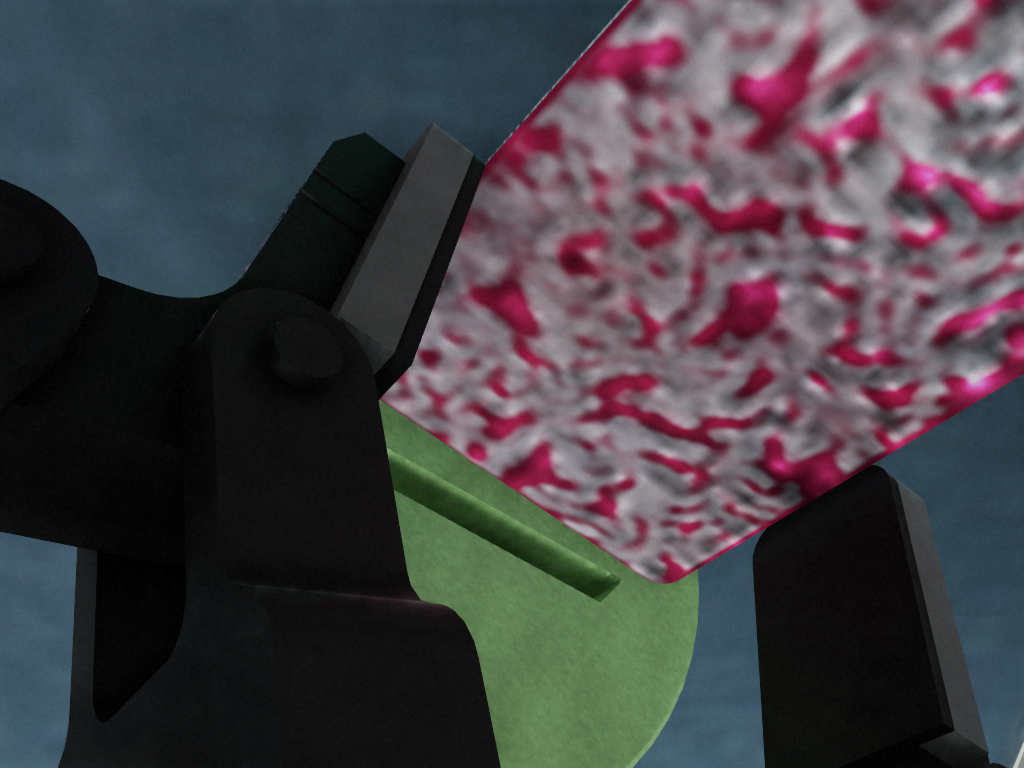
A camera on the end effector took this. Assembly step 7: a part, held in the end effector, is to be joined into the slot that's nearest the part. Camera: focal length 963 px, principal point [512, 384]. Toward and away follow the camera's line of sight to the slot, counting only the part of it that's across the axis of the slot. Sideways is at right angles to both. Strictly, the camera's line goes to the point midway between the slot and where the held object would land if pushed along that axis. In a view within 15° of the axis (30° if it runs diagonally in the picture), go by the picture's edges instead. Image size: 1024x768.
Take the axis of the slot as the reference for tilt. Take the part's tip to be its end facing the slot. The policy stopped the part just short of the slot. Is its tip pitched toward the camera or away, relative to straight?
Its tip is pitched toward the camera.
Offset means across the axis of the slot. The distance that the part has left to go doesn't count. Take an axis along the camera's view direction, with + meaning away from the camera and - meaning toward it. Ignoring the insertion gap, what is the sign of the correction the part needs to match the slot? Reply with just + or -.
+
